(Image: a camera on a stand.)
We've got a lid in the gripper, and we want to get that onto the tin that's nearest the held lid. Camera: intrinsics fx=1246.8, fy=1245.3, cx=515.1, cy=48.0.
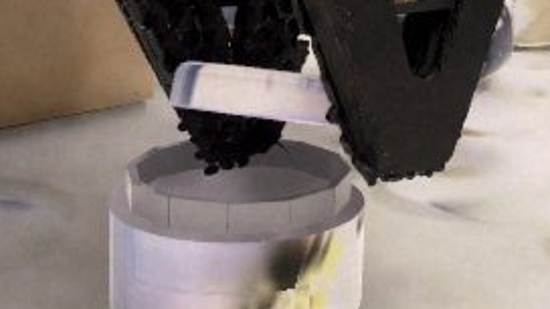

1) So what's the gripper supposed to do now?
Swing the lid's tail end 7° to the left and 16° nearer to the camera, pivoting on its bottom. Move the lid 10.4 mm to the left and 6.3 mm further from the camera. Then push it straight on.
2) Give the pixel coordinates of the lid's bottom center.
(307, 123)
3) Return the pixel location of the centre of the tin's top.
(239, 166)
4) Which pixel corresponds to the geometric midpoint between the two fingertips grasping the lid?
(318, 163)
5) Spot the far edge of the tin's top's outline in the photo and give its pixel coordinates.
(243, 135)
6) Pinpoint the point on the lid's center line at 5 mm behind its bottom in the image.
(311, 92)
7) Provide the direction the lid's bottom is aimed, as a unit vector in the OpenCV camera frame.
[-0.13, 0.99, -0.08]
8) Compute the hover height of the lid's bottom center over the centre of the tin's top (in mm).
9.1 mm
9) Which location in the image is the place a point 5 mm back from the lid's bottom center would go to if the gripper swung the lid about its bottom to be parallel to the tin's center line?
(308, 93)
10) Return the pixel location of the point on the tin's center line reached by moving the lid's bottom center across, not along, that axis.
(240, 112)
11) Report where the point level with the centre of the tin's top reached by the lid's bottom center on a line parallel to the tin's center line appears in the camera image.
(305, 179)
